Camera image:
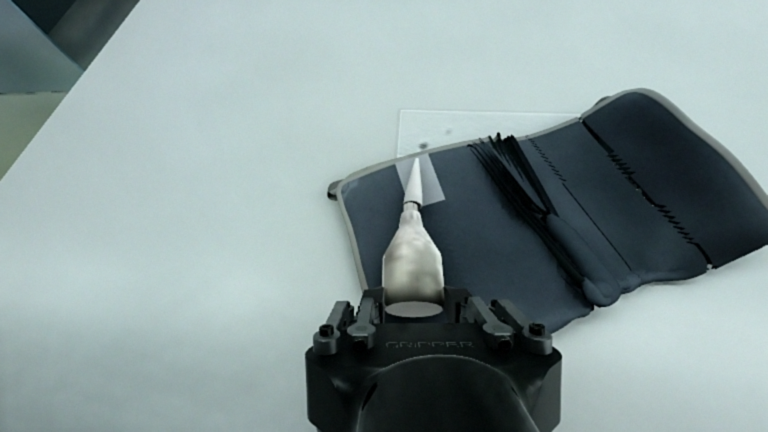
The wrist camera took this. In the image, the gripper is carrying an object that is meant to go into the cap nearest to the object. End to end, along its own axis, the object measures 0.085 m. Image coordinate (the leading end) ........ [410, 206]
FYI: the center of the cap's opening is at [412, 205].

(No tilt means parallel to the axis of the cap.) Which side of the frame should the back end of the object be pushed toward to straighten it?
Left
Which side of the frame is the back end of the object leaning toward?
Right
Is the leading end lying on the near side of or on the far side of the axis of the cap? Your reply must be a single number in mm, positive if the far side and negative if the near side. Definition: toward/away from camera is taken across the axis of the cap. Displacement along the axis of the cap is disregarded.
-1.4
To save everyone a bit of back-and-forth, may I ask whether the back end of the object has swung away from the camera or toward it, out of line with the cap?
Toward
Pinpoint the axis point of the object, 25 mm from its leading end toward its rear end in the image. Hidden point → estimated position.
[411, 232]
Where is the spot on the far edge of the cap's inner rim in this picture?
[412, 210]
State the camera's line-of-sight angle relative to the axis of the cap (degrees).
57.5
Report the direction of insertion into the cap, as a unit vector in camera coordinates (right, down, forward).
[0.12, -0.86, 0.50]
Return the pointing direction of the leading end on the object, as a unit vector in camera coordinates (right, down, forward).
[0.02, -0.85, 0.53]
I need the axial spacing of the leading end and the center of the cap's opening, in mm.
1.5
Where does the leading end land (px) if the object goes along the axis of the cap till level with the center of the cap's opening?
[410, 204]
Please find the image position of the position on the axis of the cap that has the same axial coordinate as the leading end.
[412, 207]
